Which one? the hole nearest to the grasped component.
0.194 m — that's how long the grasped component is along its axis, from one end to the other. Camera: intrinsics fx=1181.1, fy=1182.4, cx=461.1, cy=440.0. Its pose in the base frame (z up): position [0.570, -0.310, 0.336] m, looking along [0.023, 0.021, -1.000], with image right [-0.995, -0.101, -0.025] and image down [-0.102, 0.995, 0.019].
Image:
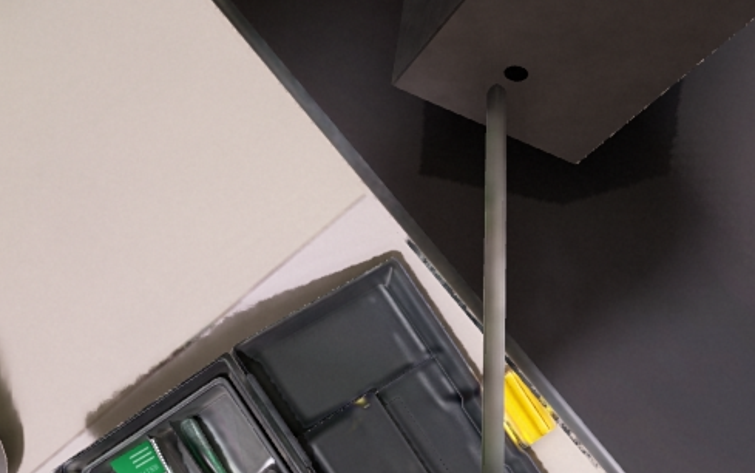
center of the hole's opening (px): (516, 73)
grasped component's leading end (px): (496, 88)
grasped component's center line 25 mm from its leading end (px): (496, 182)
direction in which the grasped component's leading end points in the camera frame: [0.02, -0.94, 0.34]
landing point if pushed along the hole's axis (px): (499, 67)

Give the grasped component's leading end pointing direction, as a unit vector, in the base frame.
[0.09, -0.93, -0.36]

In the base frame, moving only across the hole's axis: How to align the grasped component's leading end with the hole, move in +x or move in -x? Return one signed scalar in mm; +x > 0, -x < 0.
-4.0

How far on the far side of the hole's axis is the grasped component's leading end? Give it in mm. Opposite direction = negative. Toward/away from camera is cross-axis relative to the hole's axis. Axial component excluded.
-1.6

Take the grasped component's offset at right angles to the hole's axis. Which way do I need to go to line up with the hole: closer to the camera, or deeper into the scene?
Deeper into the scene.

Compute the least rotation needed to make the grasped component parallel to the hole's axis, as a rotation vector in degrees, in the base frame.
[1, 2, -5]

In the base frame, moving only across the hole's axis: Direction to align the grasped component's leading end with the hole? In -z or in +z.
-z

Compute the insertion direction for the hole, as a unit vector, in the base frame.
[0.00, -0.93, -0.38]

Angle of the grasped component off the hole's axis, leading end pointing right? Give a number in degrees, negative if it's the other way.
-5.0

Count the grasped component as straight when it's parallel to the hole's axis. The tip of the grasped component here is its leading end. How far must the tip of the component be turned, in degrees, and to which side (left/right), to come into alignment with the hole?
5.0 degrees, right

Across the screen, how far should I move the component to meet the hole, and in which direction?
4.1 mm to the right
